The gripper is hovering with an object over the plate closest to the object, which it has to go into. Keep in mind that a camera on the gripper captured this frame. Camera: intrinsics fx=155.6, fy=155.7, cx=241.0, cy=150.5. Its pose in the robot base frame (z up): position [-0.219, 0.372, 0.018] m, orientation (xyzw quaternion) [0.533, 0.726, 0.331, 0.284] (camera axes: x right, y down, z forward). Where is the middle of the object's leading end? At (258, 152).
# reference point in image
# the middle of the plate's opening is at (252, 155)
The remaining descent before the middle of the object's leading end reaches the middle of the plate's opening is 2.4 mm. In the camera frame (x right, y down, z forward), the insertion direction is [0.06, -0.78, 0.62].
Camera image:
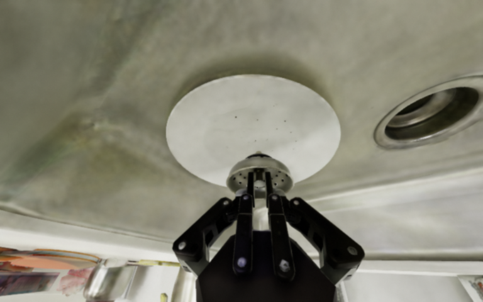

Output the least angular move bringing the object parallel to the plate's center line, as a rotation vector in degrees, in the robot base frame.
[0, 1, 0]
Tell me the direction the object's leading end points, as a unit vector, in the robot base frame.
[0.02, -0.01, -1.00]
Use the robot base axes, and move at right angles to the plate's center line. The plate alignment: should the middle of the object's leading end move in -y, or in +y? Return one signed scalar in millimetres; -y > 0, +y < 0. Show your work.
Move right ≈ -8.4 mm, along [-0.34, 0.94, 0.00]
Move away from the camera ≈ 10.8 mm, along [0.94, 0.34, 0.00]
y: -8.4 × 0.94 + 10.8 × 0.34 = -4.2 mm
Answer: +4.2
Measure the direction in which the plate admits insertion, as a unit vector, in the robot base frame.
[0.00, 0.00, -1.00]
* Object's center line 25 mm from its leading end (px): (258, 167)
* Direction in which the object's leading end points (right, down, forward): [0.05, -0.77, 0.64]
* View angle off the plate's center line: 53 degrees
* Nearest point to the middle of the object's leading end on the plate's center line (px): (252, 156)
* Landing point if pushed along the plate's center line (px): (258, 150)
